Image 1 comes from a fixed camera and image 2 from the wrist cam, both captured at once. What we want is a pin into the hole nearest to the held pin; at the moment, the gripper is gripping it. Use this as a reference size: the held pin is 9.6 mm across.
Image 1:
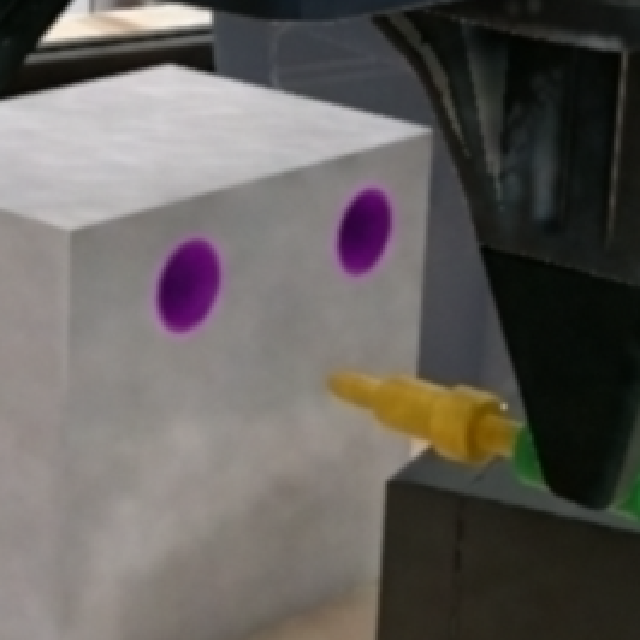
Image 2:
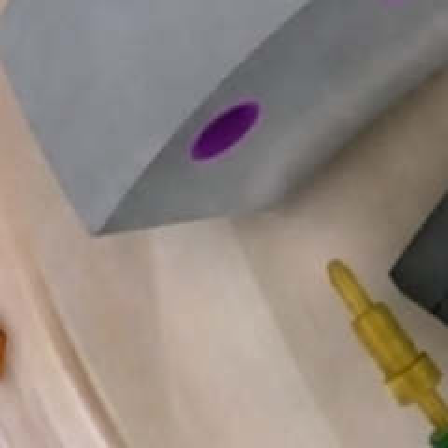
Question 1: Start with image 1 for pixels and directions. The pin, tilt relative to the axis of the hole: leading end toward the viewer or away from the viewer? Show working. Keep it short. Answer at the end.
If it were straight, the pin would be seen about 54° from end-on
It's seen about 49° from end-on
Its back end leans 54 - 49 = 5° toward the viewer, so its leading end points away from the viewer
Answer: away
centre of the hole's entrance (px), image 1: [188, 286]
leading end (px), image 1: [331, 382]
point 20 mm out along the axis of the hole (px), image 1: [294, 319]
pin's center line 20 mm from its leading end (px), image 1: [440, 416]
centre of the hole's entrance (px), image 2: [226, 131]
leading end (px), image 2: [331, 262]
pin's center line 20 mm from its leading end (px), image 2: [396, 355]
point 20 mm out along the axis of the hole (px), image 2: [293, 220]
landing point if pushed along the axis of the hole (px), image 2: [237, 141]
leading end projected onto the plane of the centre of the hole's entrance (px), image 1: [179, 331]
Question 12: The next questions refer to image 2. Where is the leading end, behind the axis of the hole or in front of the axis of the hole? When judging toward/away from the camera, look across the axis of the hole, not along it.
behind
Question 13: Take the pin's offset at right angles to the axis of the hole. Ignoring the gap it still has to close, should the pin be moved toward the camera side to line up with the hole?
Yes
